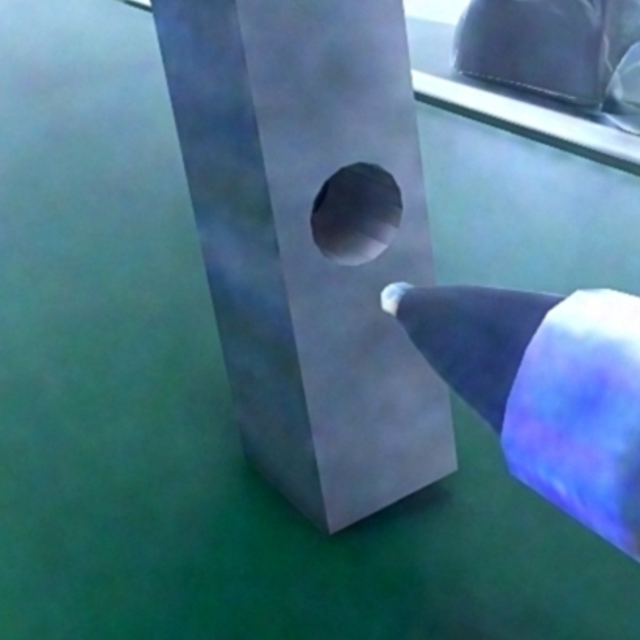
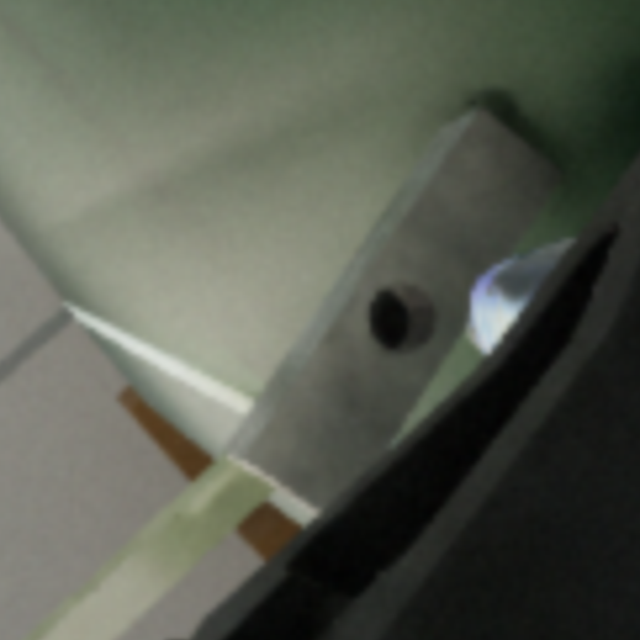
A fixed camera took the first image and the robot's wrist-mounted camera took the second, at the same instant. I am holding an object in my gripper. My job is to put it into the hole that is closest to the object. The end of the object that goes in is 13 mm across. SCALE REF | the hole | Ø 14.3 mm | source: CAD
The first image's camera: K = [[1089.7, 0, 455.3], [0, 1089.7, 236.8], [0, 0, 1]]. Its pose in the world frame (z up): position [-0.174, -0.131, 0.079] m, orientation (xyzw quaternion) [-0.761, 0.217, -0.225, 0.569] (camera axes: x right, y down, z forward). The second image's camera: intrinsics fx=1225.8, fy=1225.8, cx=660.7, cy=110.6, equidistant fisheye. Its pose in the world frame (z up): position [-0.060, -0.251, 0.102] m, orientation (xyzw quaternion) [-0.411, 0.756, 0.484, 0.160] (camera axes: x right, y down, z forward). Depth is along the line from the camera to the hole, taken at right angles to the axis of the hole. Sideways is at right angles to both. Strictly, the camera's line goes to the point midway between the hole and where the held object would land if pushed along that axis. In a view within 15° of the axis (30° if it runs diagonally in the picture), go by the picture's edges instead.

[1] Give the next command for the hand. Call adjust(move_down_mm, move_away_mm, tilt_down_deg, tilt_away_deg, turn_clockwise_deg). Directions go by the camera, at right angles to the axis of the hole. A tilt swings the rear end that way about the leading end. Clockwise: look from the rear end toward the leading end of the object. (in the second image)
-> adjust(-3.7, -7.9, 1, 2, 0)
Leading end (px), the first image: [389, 295]
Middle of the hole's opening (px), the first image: [357, 214]
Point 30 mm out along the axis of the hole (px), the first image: [493, 278]
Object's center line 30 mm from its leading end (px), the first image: [564, 380]
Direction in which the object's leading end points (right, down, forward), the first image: [-0.61, -0.23, 0.76]
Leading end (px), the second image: [473, 328]
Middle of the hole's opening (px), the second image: [402, 317]
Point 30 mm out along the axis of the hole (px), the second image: [448, 311]
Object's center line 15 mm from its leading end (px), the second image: [498, 325]
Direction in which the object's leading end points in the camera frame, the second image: [-0.43, 0.20, 0.88]
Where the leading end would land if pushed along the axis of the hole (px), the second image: [441, 331]
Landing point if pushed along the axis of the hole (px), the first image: [306, 250]

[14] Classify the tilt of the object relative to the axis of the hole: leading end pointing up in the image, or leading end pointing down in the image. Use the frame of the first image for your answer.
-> Down

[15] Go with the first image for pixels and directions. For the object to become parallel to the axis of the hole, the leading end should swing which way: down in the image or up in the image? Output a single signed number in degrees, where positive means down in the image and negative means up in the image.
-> -2
